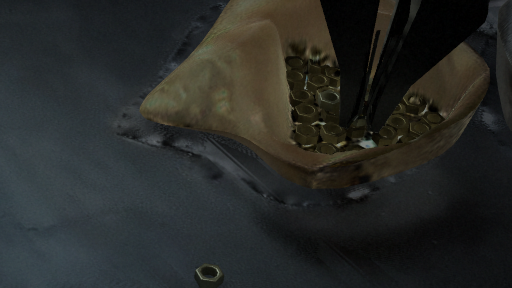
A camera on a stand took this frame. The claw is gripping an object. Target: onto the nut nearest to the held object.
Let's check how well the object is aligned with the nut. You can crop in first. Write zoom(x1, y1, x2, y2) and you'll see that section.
zoom(320, 70, 420, 170)
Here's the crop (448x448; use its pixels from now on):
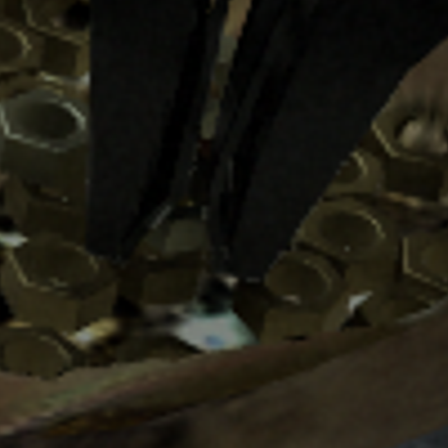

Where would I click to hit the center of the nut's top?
[156, 237]

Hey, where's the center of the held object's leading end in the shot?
[169, 216]

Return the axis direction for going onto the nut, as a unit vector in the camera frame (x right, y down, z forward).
[-0.13, 0.78, 0.61]

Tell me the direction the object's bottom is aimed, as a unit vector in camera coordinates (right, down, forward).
[-0.17, 0.69, 0.71]

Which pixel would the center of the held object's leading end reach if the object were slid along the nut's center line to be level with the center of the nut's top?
[157, 271]

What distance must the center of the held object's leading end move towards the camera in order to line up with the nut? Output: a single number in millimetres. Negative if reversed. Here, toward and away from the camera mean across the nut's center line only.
-4

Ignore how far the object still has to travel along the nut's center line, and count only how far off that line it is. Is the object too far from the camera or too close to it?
Too close to the camera, by 4 mm.

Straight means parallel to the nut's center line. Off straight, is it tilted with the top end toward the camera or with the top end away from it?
Top toward

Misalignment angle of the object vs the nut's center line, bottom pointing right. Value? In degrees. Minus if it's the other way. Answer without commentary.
-3
